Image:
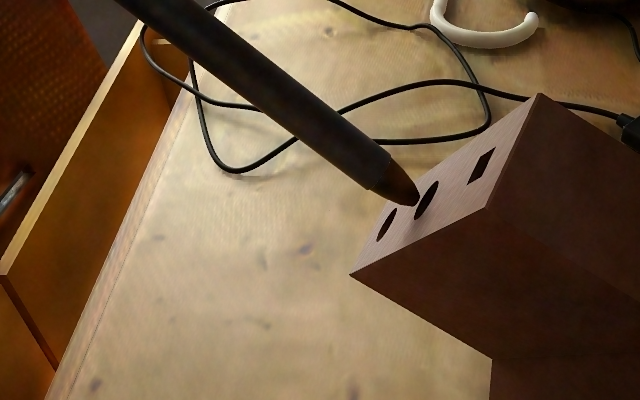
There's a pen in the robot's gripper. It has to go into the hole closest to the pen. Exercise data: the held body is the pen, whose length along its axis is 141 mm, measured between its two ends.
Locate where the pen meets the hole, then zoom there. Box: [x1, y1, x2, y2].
[280, 60, 470, 250]
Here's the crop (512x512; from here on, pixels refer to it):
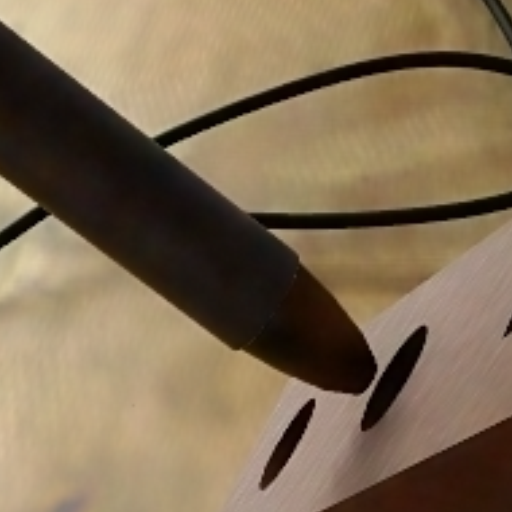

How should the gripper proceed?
Tilt the pen's back end 6 deg down in the image and 13 deg farther from the camera, pivoting on its leading end. Move the pen 1.4 mm up in the image and 3.2 mm closer to the camera. Then slide it straight in.
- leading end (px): [368, 381]
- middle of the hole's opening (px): [393, 378]
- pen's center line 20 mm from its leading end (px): [197, 250]
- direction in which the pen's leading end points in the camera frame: [0.77, 0.56, 0.31]
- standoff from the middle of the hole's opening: 1.1 mm
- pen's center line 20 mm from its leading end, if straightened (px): [175, 265]
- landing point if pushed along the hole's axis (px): [378, 388]
